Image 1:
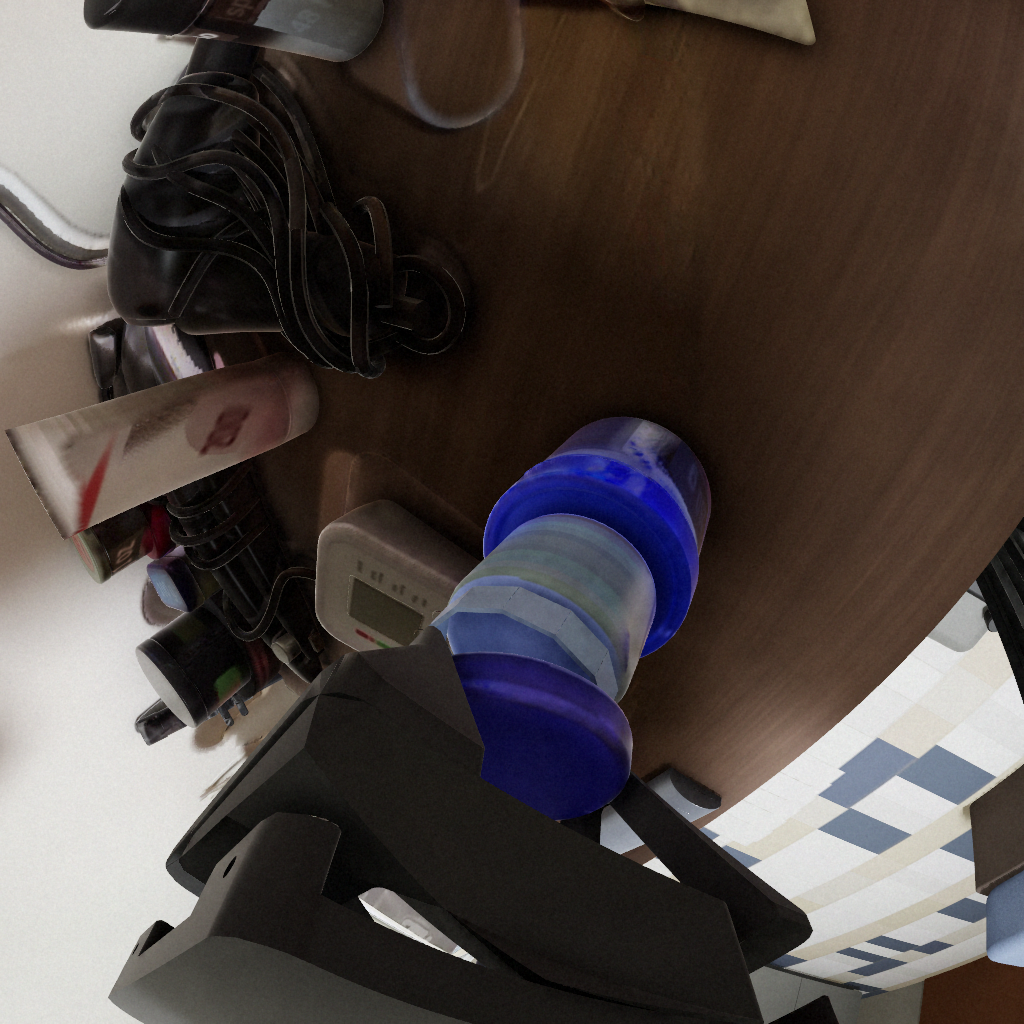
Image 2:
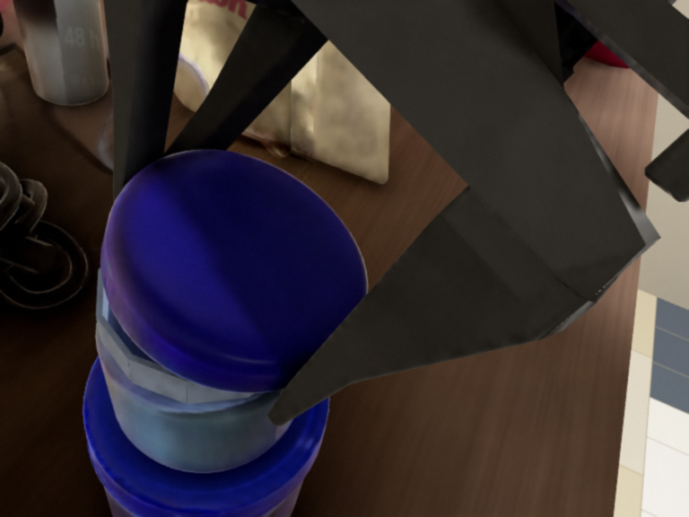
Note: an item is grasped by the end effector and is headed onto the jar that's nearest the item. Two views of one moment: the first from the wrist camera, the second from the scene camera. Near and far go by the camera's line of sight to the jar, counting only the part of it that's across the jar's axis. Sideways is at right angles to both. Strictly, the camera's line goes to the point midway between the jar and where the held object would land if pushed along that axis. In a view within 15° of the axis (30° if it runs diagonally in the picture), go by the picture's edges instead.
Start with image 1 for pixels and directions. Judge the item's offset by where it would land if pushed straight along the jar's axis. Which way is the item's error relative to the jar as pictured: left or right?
Right
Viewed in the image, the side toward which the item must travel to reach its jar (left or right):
Left
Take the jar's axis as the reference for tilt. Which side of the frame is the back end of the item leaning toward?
Right
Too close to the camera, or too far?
Too far.
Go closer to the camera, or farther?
Closer.
